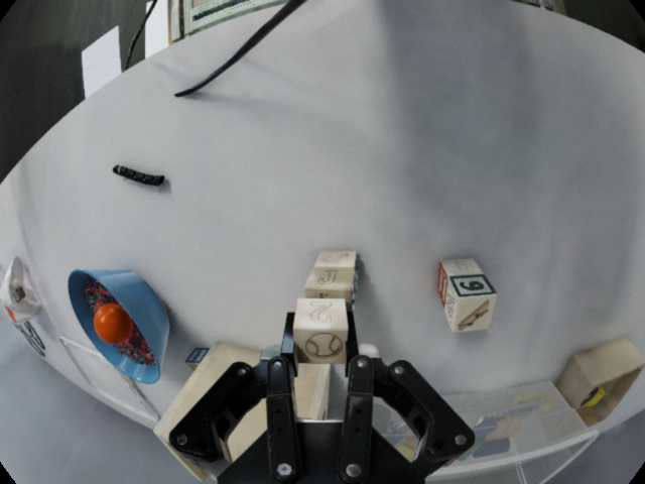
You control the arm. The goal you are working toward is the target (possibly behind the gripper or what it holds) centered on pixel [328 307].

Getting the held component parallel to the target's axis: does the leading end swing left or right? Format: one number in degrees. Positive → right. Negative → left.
10
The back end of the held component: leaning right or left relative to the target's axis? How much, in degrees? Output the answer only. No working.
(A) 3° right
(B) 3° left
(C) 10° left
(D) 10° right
D
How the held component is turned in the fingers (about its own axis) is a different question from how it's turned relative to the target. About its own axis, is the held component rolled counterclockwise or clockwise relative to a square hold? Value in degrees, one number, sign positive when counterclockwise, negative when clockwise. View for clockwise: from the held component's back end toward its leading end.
-2
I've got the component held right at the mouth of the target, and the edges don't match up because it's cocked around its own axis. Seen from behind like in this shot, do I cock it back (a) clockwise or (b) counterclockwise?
b
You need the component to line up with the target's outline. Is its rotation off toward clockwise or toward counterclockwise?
It's off toward clockwise.
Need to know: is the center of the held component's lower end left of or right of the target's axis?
left
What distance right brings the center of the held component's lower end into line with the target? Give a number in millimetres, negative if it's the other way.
3.2
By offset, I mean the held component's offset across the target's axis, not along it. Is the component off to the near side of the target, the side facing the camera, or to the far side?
far
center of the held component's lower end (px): x=321, y=316
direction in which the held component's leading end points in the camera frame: [0.00, -0.38, 0.93]
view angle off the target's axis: 37°
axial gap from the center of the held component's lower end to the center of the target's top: 4.7 mm
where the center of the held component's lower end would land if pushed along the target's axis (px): x=322, y=311
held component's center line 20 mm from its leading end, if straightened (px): x=315, y=335
